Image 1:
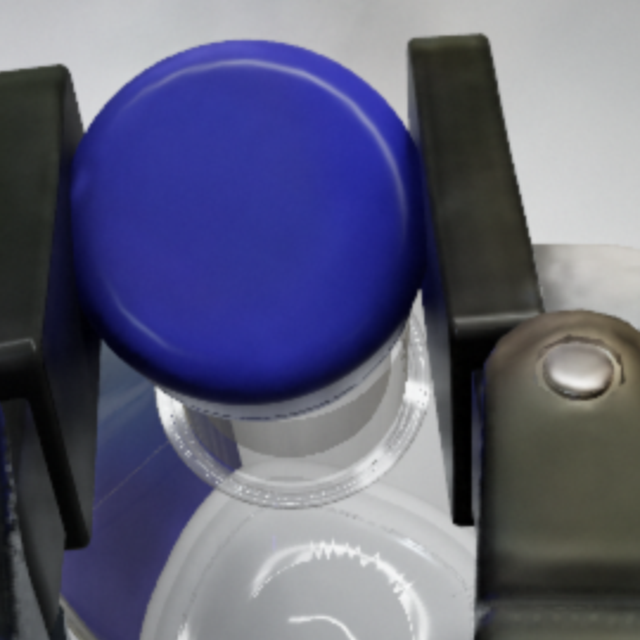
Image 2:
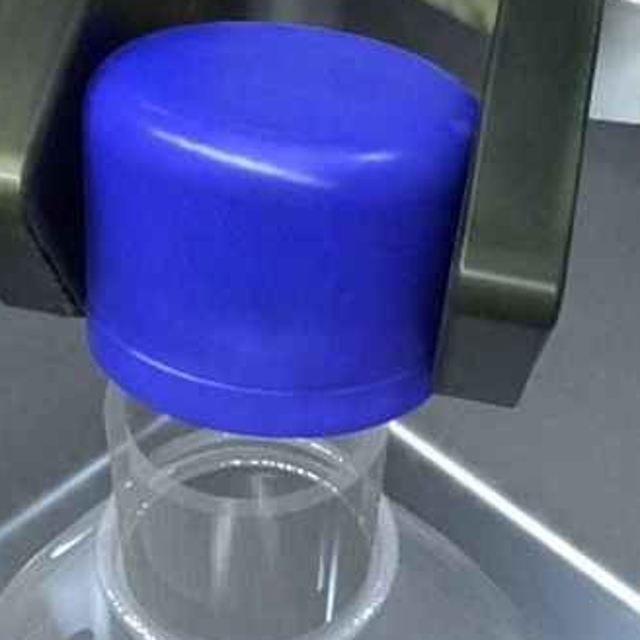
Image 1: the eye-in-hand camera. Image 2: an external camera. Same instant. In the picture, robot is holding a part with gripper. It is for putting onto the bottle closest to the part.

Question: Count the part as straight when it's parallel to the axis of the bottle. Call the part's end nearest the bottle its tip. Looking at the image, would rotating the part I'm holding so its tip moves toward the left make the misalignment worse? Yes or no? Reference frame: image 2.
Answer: Yes
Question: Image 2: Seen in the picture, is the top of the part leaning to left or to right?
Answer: right
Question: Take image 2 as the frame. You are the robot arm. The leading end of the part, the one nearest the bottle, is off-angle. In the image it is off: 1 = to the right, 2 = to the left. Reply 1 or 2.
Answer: 2
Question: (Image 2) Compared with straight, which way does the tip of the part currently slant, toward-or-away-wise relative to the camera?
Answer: Toward the camera
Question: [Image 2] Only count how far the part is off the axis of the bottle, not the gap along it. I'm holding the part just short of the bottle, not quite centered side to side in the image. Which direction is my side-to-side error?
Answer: Rightward.
